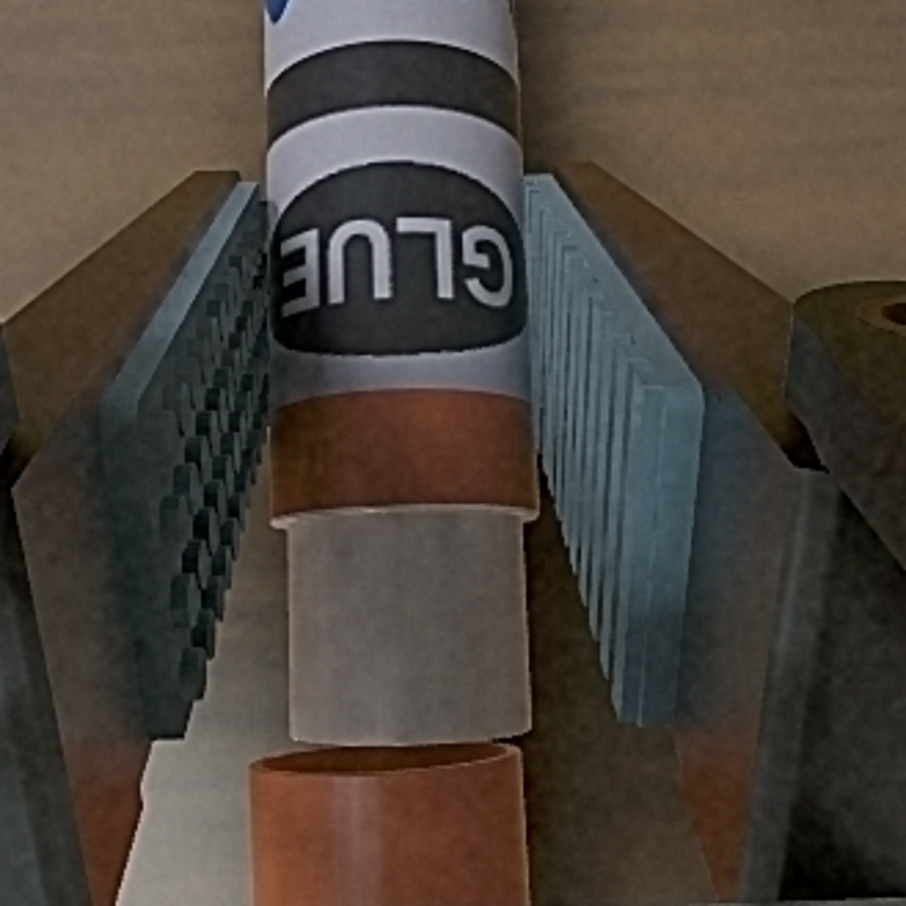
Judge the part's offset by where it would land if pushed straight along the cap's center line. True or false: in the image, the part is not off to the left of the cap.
True

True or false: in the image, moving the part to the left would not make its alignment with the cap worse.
True

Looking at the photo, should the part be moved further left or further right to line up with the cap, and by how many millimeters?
Further left, 2.6 mm
